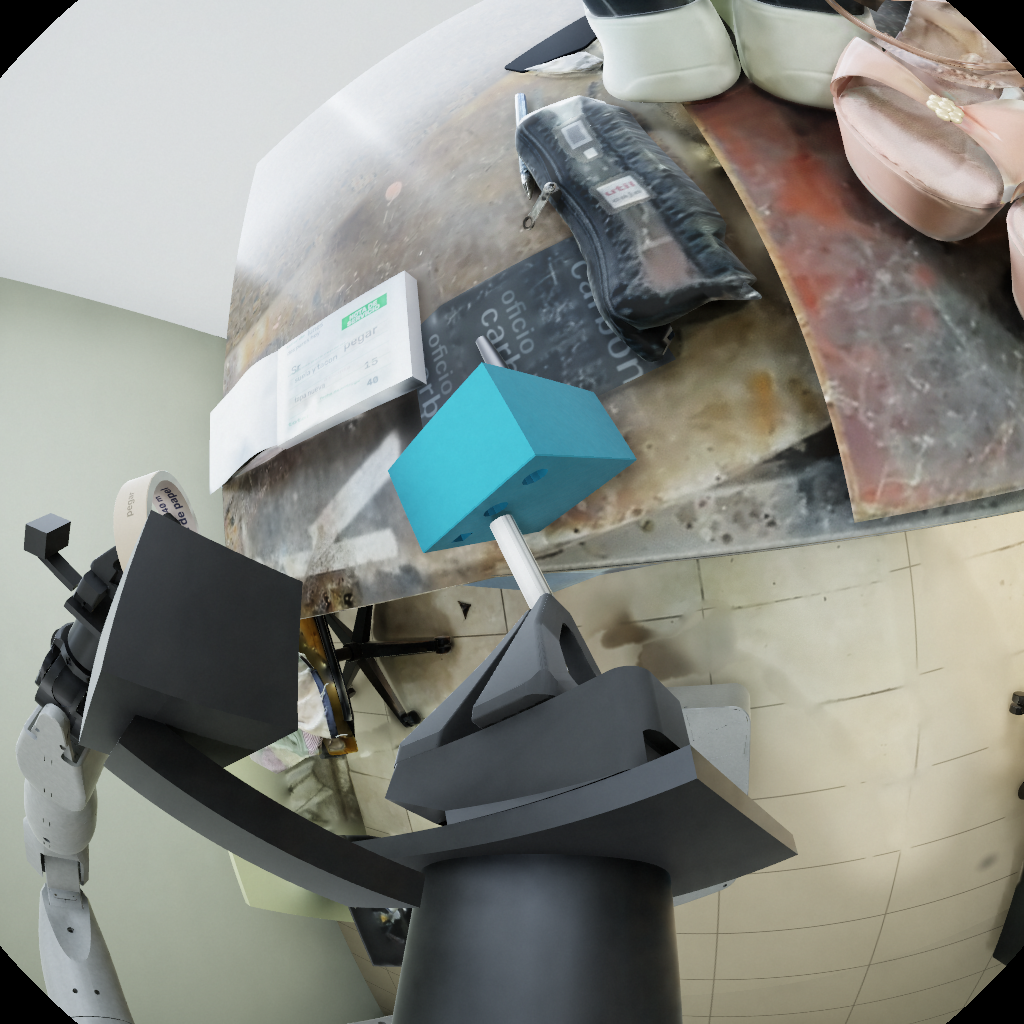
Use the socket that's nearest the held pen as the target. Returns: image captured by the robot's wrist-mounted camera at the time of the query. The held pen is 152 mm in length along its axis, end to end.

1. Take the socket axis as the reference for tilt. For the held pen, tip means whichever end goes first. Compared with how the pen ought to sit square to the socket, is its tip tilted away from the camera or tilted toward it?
Away from the camera
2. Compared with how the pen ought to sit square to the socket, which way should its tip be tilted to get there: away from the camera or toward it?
Toward it
